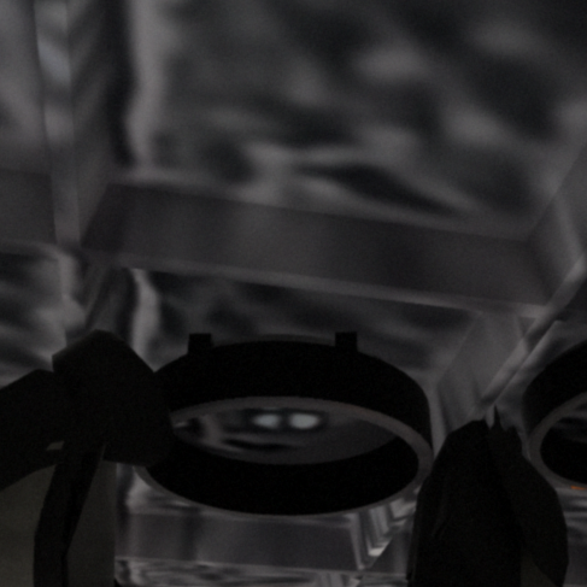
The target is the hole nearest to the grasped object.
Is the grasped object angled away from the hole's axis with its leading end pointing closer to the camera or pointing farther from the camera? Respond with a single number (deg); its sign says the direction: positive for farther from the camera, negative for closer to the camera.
-3
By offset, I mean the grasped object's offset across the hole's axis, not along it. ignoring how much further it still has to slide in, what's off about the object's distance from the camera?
it's too close
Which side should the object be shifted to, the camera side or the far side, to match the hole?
The far side, 3 mm.
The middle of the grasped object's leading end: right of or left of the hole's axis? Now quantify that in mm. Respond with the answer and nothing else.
0 mm
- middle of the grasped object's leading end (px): (284, 400)
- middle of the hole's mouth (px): (287, 390)
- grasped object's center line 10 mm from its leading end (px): (282, 457)
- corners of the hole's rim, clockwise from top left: (80, 261), (537, 317), (424, 476), (92, 447)
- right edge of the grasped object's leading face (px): (417, 403)
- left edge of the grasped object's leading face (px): (149, 397)
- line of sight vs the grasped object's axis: 63 degrees
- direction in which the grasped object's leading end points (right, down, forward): [0.00, -0.83, 0.56]
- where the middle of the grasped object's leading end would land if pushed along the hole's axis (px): (284, 382)
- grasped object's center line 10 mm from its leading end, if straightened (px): (282, 455)
